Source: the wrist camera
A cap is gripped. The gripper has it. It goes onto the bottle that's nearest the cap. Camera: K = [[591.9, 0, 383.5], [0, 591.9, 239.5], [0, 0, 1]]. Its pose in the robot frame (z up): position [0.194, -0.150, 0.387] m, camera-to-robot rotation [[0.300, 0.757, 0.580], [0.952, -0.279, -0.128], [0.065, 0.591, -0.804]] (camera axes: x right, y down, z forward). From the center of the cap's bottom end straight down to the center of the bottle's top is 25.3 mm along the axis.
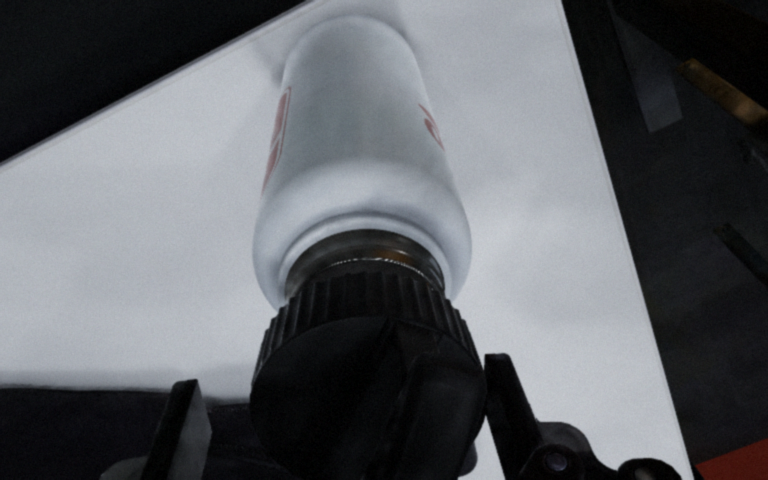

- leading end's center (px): (367,360)
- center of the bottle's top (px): (366,319)
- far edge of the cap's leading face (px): (372,436)
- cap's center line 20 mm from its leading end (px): (369,405)
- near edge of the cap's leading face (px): (362,269)
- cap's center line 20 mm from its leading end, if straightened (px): (370,411)
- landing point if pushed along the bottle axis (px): (364,306)
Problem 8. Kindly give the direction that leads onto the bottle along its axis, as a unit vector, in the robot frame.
[0.00, 0.00, -1.00]
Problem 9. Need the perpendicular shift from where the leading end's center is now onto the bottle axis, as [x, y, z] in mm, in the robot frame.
[6.3, -1.3, 0.0]
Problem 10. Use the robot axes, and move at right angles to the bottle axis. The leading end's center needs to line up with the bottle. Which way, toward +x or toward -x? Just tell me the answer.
+x
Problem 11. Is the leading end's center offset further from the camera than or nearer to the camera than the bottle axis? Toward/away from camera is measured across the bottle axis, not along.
nearer
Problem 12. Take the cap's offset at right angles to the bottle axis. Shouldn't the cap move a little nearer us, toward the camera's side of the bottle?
No
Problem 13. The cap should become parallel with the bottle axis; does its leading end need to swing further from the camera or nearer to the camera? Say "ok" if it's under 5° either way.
nearer
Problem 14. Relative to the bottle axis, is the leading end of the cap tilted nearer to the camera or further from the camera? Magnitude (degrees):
8° further
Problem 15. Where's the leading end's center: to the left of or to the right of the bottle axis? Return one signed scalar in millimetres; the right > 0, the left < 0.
-0.6
